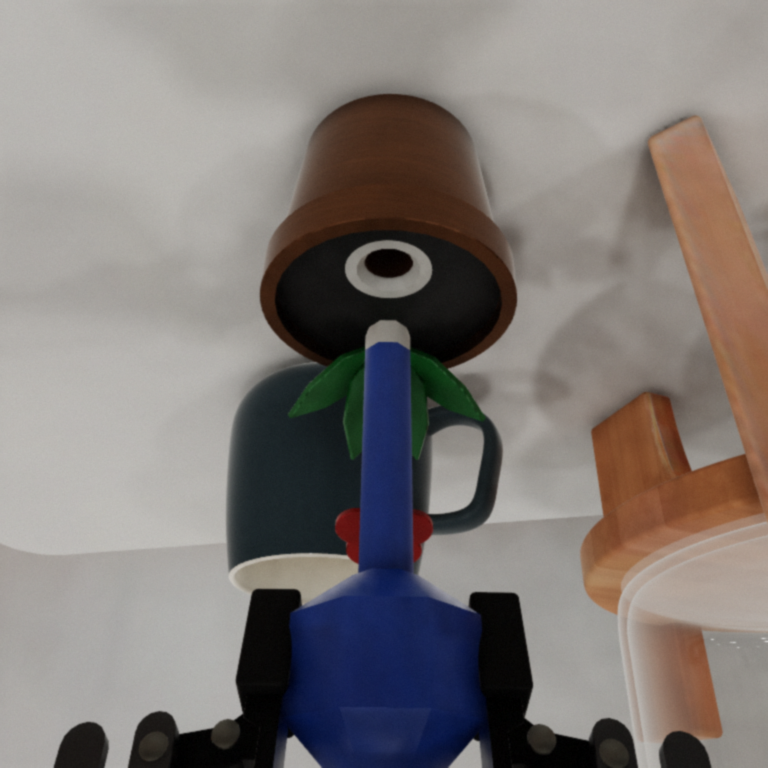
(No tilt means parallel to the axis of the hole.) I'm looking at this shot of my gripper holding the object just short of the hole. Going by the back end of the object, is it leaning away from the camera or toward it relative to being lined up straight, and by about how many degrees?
Toward the camera, 2.9°
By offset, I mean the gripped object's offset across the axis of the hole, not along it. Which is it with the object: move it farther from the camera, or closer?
Move it farther from the camera, 5.0 mm.
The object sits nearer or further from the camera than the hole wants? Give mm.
Nearer, 5.0 mm.
